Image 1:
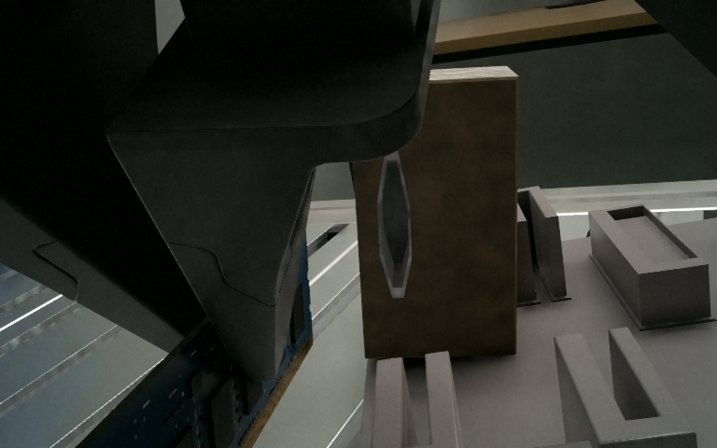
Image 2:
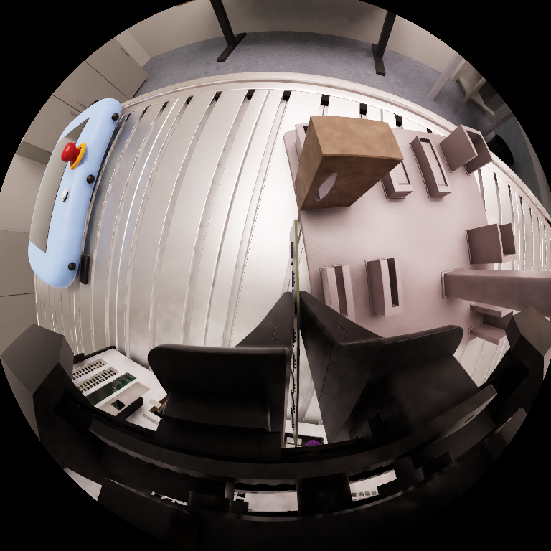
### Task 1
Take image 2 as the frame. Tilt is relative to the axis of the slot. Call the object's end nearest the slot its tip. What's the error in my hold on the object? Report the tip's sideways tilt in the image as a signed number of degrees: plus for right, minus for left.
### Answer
6°

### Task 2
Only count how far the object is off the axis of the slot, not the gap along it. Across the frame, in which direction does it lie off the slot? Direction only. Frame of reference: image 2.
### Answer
left

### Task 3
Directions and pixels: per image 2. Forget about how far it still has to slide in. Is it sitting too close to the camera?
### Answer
No

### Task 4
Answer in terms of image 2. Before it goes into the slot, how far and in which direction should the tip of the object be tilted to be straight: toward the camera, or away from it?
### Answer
4° toward the camera
